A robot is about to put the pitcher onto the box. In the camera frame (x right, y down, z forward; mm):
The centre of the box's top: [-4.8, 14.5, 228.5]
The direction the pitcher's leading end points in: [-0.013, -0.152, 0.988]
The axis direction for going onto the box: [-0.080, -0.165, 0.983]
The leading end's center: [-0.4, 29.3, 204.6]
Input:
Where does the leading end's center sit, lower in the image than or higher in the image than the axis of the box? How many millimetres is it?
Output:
lower, 10.7 mm
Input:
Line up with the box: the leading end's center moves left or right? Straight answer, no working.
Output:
left
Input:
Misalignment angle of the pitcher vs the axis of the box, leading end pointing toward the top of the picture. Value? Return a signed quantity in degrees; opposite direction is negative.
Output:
-1
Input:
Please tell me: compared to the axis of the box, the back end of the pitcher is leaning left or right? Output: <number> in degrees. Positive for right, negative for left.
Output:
-4
